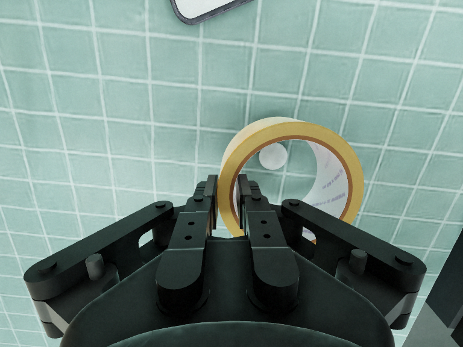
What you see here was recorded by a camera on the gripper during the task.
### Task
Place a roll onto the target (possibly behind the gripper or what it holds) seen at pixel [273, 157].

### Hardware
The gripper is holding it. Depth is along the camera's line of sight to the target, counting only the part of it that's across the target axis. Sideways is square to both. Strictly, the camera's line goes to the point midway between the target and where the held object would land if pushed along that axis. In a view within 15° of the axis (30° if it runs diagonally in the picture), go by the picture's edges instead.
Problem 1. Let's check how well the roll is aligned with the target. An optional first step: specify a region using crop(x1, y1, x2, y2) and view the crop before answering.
crop(190, 70, 360, 240)
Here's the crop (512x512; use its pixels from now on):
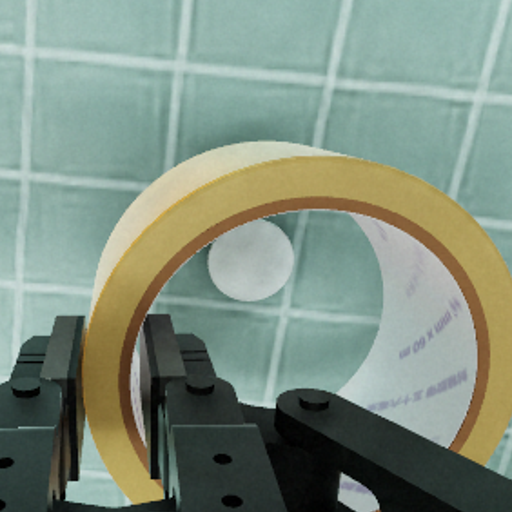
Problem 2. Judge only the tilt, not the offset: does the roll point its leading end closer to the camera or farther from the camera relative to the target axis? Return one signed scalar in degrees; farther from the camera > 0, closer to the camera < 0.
+4
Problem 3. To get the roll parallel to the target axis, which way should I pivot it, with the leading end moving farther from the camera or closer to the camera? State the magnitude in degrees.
4° closer
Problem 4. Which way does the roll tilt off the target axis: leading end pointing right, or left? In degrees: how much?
4° left
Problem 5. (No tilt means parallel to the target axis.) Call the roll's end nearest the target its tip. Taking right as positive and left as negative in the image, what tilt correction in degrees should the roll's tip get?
4°
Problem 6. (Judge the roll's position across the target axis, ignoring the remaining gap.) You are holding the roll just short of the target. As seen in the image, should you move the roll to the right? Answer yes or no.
Yes
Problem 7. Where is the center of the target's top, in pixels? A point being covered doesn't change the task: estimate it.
(252, 263)
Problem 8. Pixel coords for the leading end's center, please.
(255, 308)
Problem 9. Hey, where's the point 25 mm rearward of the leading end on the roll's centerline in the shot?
(274, 337)
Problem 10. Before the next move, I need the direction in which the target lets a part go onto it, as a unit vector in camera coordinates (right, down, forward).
[0.03, -0.38, 0.93]
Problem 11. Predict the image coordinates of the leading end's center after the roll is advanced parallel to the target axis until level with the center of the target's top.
(240, 270)
